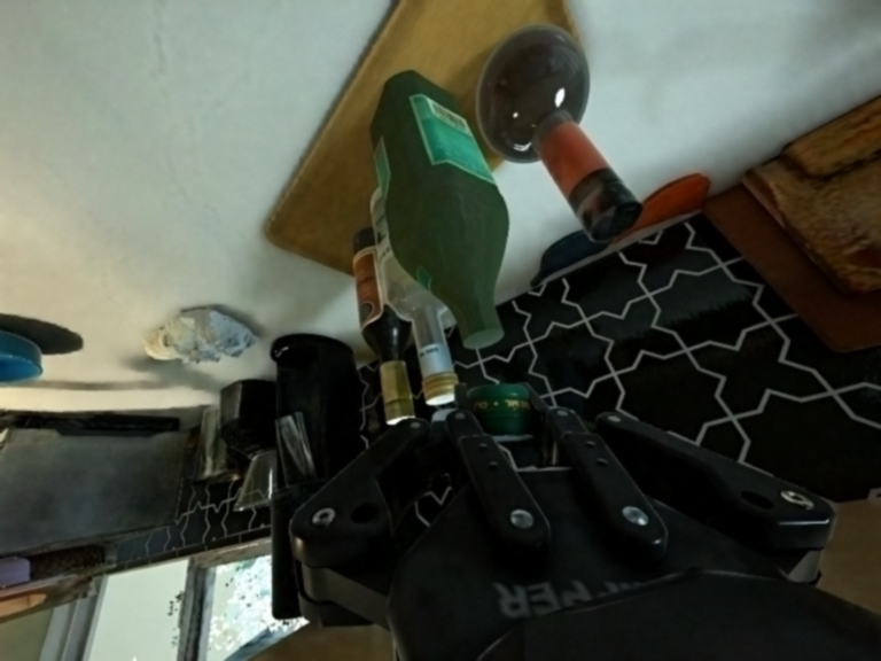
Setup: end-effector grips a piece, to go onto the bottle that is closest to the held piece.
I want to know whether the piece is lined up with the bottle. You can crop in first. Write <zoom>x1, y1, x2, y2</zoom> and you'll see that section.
<zoom>400, 240, 610, 450</zoom>
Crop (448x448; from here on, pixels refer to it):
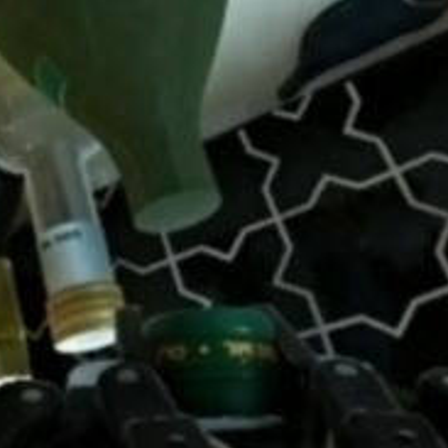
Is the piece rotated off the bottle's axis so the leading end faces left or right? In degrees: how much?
11 deg right
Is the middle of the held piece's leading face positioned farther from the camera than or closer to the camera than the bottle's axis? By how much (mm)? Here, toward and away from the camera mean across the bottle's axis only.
9.6 mm closer
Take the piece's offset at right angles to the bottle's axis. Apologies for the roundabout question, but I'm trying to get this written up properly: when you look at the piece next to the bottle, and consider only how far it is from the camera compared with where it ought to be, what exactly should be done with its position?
Move it farther from the camera
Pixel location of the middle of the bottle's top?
[177, 212]
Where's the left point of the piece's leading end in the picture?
[140, 328]
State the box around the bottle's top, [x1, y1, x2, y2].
[133, 189, 221, 232]
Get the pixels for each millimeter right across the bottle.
3.6
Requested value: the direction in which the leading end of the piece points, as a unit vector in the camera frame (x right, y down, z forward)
[-0.02, -0.90, 0.43]
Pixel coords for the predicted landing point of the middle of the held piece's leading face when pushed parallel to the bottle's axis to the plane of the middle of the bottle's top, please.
[166, 201]
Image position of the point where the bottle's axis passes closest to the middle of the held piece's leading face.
[215, 328]
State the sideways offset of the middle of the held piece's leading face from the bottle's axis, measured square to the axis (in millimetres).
9.8
